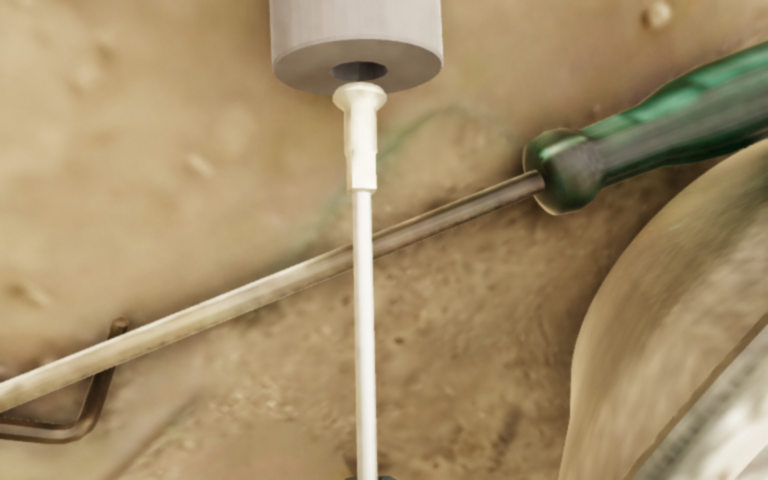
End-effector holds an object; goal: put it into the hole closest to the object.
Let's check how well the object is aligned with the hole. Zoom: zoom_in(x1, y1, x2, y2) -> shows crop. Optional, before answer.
zoom_in(230, 0, 530, 300)
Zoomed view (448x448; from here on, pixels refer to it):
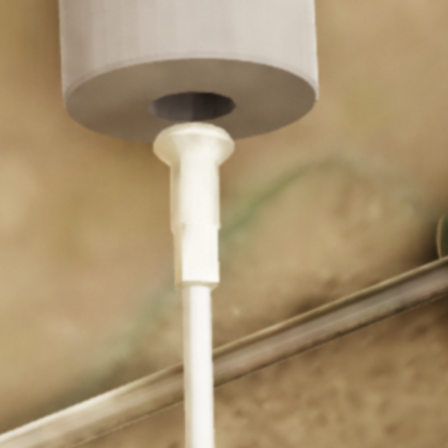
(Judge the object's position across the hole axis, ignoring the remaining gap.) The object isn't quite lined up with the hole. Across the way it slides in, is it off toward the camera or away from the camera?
toward
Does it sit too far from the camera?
No.
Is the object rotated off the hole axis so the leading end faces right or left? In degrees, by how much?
right, 1.4°
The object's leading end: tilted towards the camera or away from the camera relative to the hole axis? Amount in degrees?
away, 6.2°
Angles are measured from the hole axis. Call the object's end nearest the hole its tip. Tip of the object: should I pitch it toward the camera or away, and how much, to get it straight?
Toward, 6.2°
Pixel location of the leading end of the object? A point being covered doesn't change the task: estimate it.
[193, 131]
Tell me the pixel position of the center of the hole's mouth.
[191, 107]
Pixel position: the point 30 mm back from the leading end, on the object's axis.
[198, 391]
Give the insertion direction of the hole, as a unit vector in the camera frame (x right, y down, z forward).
[-0.05, -1.00, 0.04]
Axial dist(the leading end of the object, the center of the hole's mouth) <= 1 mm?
no
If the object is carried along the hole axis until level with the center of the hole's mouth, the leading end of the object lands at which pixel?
[191, 95]
